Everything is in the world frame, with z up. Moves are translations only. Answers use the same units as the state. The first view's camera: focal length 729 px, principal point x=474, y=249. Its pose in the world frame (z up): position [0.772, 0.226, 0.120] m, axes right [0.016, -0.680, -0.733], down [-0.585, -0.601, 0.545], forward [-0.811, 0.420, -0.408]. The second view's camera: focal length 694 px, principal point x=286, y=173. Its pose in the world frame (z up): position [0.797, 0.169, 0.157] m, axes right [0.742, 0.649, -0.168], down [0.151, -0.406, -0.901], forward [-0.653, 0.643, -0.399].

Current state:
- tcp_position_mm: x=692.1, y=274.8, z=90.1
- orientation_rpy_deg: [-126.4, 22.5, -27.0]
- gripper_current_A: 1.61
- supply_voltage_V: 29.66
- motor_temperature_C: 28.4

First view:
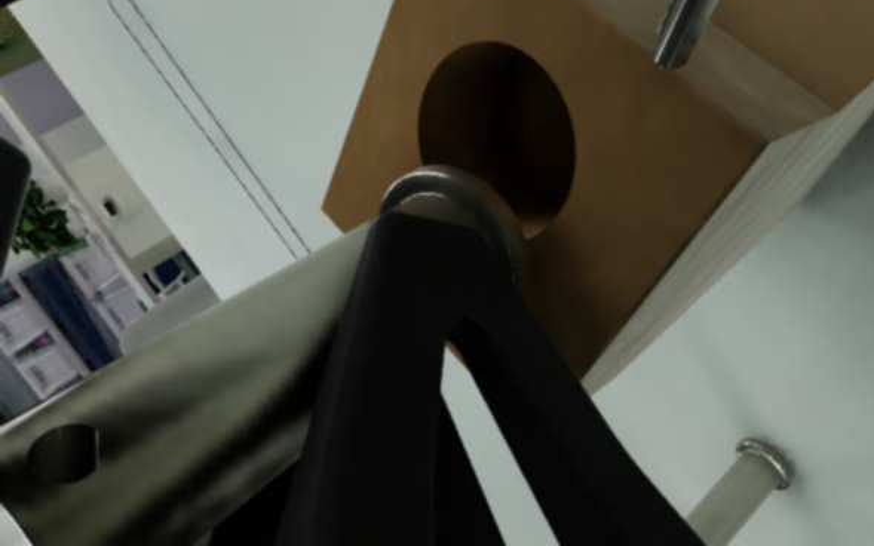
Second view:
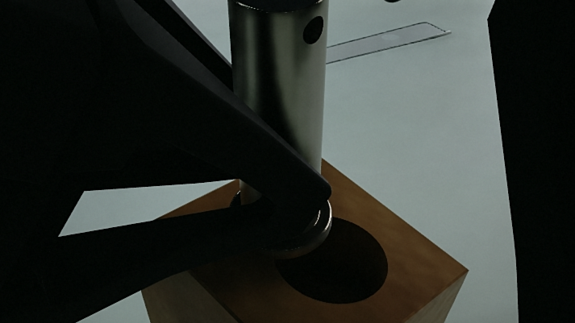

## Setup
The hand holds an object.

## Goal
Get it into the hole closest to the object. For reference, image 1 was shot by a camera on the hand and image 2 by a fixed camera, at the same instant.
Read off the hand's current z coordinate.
90.1 mm
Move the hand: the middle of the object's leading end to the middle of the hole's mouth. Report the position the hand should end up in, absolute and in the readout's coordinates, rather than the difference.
x=702.9, y=278.9, z=80.2
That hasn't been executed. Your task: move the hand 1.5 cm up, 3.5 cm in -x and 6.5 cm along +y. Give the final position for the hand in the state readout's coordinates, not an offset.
x=657.1, y=339.8, z=105.1
